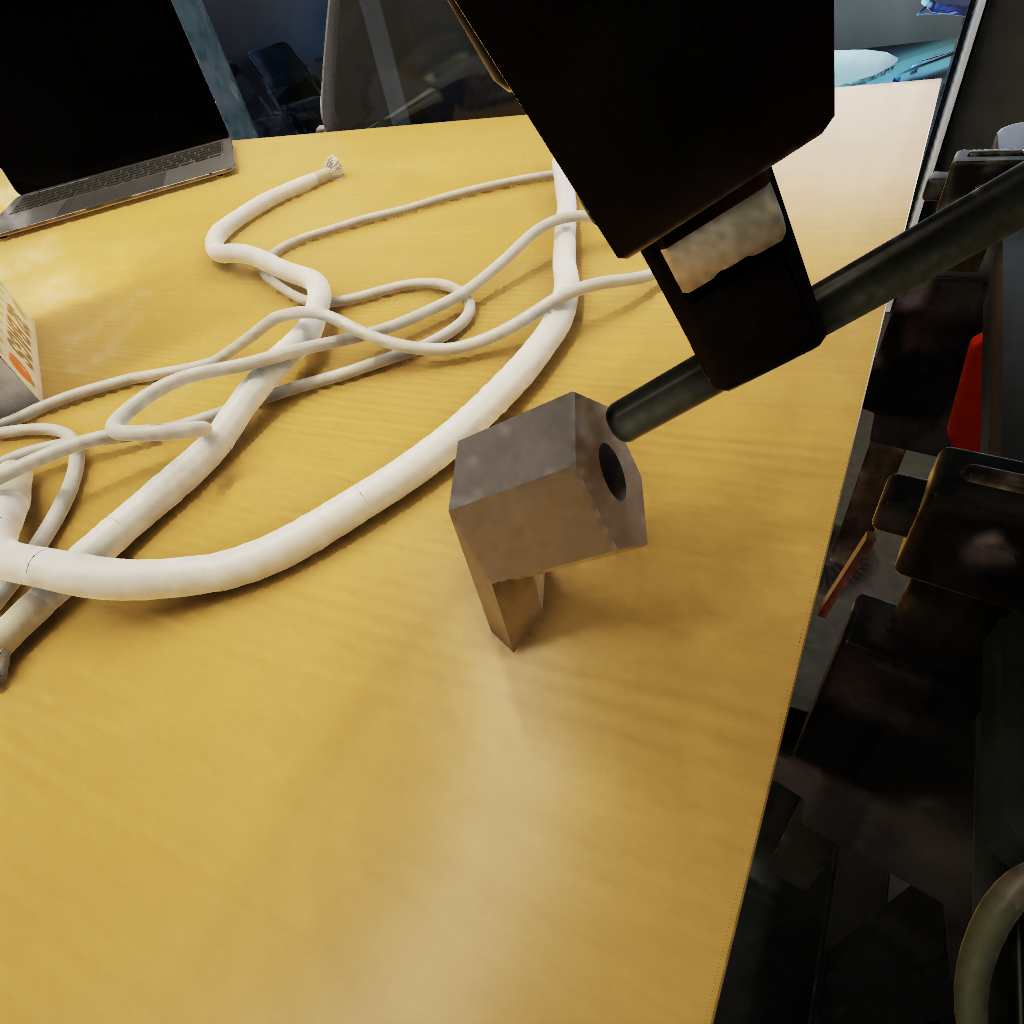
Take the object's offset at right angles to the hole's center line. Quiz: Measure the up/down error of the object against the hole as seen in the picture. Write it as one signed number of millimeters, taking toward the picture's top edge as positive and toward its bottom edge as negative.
+9.7 mm
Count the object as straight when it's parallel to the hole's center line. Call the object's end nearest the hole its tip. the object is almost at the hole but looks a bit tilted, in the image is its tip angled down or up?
its tip is angled down.
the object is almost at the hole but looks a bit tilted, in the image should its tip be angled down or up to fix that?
its tip should be angled up.
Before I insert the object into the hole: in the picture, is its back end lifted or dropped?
Lifted
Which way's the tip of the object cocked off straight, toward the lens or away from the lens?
Toward
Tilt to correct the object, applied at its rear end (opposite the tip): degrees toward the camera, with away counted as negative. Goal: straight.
4°
